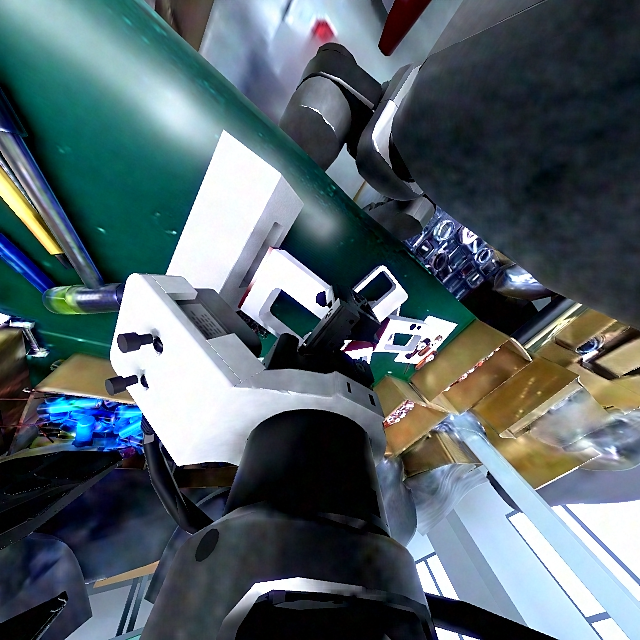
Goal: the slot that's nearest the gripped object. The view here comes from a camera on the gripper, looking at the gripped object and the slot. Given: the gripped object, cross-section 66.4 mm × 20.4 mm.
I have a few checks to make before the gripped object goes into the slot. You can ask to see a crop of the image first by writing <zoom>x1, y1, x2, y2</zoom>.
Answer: <zoom>140, 170, 390, 420</zoom>
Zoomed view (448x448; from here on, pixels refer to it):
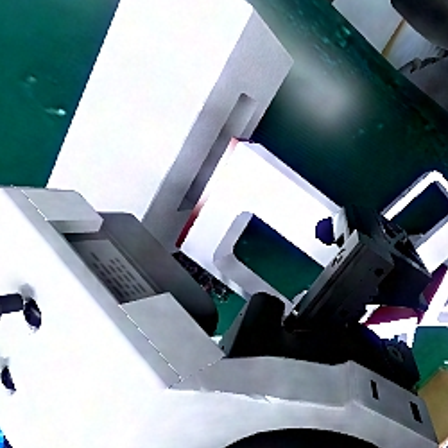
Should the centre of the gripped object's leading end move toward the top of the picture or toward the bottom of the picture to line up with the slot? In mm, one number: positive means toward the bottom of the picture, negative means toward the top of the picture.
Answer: -16.6
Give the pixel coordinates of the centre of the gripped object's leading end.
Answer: (212, 193)
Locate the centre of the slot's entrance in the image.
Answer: (217, 157)
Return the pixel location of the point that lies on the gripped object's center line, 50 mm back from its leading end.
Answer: (288, 253)
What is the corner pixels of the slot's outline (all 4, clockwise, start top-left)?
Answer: (242, 92), (259, 102), (198, 208), (175, 211)
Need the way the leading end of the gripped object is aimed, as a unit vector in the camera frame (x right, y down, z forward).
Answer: [-0.78, -0.62, 0.01]
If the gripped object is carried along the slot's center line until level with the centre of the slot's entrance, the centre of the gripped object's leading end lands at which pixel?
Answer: (196, 181)
